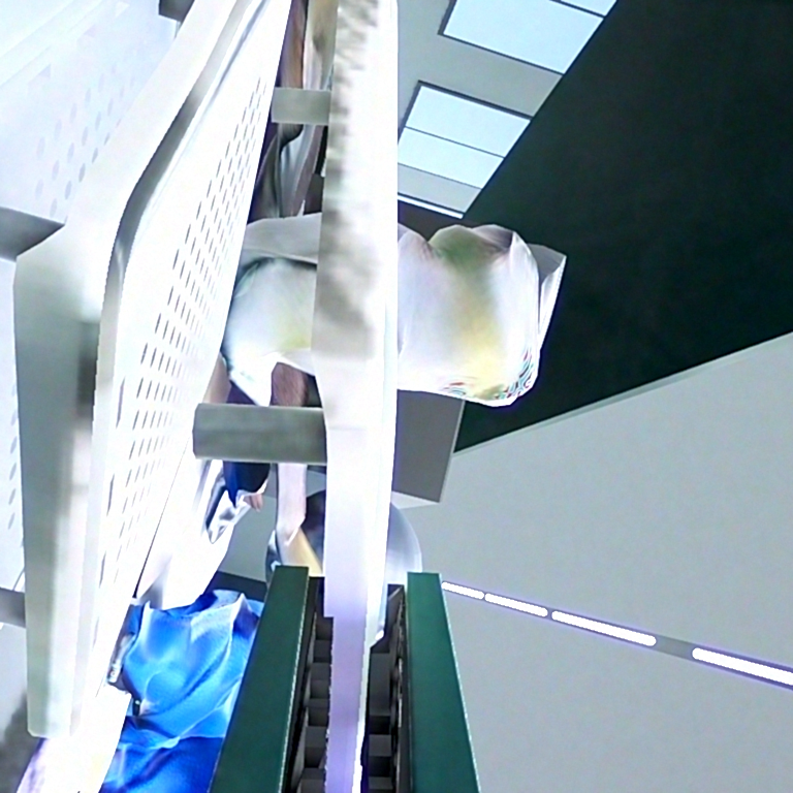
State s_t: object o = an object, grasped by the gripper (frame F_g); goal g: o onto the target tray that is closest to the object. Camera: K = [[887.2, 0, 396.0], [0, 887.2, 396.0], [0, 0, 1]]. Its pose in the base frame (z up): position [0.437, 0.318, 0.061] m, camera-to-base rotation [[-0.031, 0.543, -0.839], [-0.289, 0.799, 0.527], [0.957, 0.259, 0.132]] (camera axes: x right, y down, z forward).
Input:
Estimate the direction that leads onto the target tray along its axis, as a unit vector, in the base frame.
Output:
[0.00, 0.00, -1.00]
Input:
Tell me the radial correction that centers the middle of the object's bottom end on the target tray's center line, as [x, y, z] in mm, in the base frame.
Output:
[-16.4, -8.4, 0.0]
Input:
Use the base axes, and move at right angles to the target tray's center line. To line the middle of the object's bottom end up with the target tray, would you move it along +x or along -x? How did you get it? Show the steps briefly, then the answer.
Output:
Move toward the bottom of the picture ≈ -16.1 mm, along [0.55, 0.84, 0.00]
Move to the far side ≈ 9.1 mm, along [-0.84, 0.55, 0.00]
x: -16.1 × 0.55 + 9.1 × -0.84 = -16.5 mm
Answer: -x
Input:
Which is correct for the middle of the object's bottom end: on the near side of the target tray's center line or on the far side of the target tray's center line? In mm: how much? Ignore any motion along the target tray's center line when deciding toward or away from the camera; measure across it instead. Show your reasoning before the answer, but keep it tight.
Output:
Leading end at x=255, y=423, target tray at x=196, y=316
Gap along the axis ≈ 15.7 mm
Pushed straight on, it lands at x=167, y=401
Its miss has a component of 5.6 px to the near side
Scale that way ≈ 0.61 px/mm
Offset = 5.6 / 0.61 = 9.2 mm
Answer: 9.2 mm to the near side
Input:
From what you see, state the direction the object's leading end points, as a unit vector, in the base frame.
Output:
[0.04, 0.23, -0.97]
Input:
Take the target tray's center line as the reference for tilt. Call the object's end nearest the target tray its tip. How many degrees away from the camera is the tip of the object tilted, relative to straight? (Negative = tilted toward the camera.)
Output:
5°
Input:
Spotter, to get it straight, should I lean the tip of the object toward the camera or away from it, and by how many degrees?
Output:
Toward the camera, 5°
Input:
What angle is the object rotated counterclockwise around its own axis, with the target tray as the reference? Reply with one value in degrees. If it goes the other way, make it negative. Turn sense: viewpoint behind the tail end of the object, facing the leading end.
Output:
0
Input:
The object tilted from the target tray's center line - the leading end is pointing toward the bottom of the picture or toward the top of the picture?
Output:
down
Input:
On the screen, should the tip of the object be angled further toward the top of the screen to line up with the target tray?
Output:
Yes
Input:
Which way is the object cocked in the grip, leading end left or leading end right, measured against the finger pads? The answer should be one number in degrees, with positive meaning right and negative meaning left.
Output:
-89
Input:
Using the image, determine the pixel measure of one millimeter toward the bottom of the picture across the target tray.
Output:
5.4
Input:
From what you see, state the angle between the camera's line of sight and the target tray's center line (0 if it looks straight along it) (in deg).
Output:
84
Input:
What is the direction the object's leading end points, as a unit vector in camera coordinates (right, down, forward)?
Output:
[-1.00, -0.05, -0.05]
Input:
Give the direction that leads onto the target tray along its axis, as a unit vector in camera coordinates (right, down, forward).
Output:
[-0.96, -0.26, -0.13]
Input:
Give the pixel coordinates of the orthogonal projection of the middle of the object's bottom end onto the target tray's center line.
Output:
x=278, y=339
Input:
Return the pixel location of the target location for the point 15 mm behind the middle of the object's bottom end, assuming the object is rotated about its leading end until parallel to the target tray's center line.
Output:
x=336, y=445
